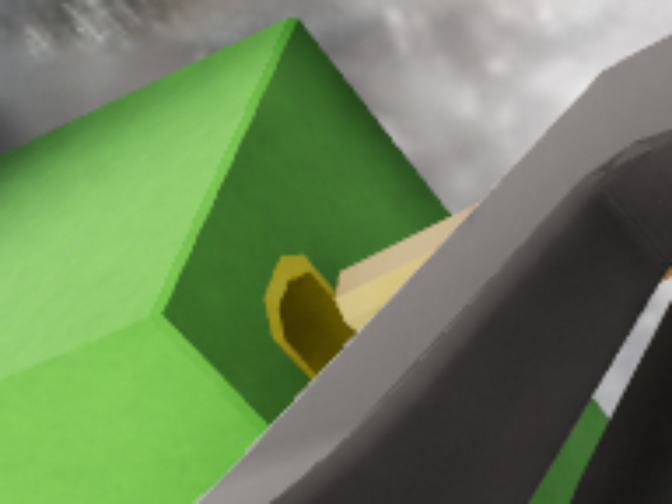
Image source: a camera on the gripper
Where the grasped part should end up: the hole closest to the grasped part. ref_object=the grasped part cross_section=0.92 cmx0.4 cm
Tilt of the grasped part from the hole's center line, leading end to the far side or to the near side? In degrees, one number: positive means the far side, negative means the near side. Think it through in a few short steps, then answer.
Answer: Leading end at (392, 328)
10 mm back along its center line: (530, 262)
If it were straight, that would be at (540, 269)
The difference has a component of 6.2 px to the near side
At about 7.41 px/mm, that's 6.2 / 7.41 = 0.8 mm
Its back end leans asin(0.8 / 10) = 5° that way, so its leading end points to the far side
Answer: +5
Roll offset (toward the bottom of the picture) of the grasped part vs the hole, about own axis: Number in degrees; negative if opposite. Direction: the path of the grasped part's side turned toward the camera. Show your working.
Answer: Across its leading end, its midline runs from (337, 285) to (444, 368)
Matched to the hole, that would run from (340, 276) to (442, 378)
So it's rolled about 9° toward the bottom of the picture
Answer: +9
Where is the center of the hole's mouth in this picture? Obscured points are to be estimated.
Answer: (343, 356)
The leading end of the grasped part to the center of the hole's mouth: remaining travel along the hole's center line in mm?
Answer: 3.5 mm
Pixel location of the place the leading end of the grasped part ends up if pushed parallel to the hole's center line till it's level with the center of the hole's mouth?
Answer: (343, 348)
